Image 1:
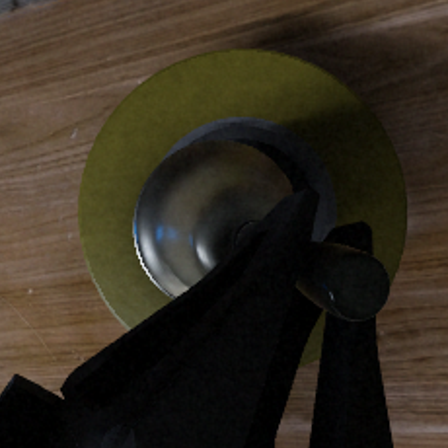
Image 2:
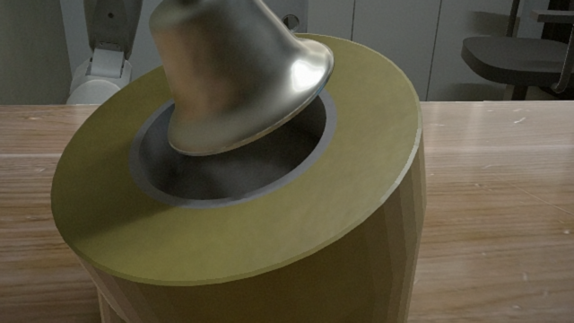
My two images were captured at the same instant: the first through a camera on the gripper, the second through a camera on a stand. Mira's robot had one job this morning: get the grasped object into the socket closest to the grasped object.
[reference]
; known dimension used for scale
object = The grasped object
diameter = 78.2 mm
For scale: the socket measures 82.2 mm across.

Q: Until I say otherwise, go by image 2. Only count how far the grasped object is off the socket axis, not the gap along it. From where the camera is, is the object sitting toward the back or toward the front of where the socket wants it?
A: back

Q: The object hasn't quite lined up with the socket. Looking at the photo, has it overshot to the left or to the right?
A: It has overshot to the right.

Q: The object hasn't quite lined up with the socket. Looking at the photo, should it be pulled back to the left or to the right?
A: It should be pulled back to the left.

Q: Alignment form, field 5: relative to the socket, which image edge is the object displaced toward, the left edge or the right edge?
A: Right edge

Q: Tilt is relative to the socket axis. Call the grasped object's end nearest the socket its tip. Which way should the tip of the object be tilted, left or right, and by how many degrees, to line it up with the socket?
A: Left, 11 degrees

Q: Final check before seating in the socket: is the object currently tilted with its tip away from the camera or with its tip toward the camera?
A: It is tilted with its tip 10° toward the camera.
